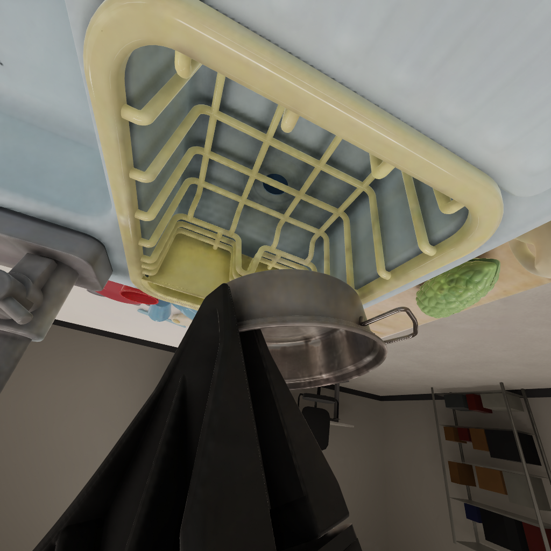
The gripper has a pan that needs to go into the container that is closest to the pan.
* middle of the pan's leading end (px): (281,313)
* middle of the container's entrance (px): (253,271)
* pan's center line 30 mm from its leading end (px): (284,365)
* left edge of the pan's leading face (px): (204,311)
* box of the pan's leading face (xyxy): [204, 266, 358, 342]
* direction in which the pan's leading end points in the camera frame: [-0.04, -0.80, 0.60]
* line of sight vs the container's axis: 60°
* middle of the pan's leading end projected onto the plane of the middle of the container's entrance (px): (285,290)
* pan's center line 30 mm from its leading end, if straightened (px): (273,366)
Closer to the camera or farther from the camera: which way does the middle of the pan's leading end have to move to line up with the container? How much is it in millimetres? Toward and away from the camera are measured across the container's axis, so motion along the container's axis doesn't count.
closer, 15.5 mm
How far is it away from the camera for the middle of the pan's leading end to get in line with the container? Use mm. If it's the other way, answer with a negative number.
-15.5
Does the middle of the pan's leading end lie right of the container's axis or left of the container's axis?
right
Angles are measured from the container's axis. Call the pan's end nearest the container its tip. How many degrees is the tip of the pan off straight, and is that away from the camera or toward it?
7°, away from the camera
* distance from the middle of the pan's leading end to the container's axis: 25.6 mm
